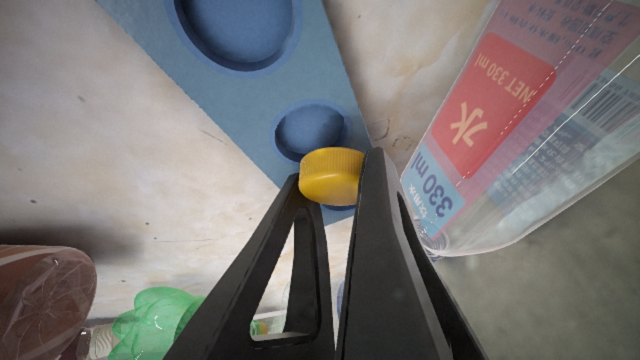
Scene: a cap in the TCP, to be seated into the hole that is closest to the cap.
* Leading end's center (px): (337, 167)
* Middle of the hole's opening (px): (311, 137)
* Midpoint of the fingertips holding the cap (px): (337, 174)
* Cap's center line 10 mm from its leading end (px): (336, 190)
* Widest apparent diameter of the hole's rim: 74 px
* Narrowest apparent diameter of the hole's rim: 58 px
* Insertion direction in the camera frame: [-0.17, -0.75, 0.64]
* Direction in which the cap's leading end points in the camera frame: [0.08, -0.89, 0.44]
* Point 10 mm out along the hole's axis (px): (315, 152)
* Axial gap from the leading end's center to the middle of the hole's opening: 15.8 mm
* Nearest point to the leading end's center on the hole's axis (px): (318, 163)
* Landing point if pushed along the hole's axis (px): (329, 142)
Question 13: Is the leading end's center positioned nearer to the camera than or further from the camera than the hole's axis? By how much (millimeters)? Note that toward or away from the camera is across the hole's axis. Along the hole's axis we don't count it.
5.6 mm further
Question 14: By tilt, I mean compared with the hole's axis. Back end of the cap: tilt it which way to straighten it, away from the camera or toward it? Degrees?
Toward the camera, 12°
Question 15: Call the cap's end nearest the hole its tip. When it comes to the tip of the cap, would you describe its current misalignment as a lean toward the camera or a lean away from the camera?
Toward
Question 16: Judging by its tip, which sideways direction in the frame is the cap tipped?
Right
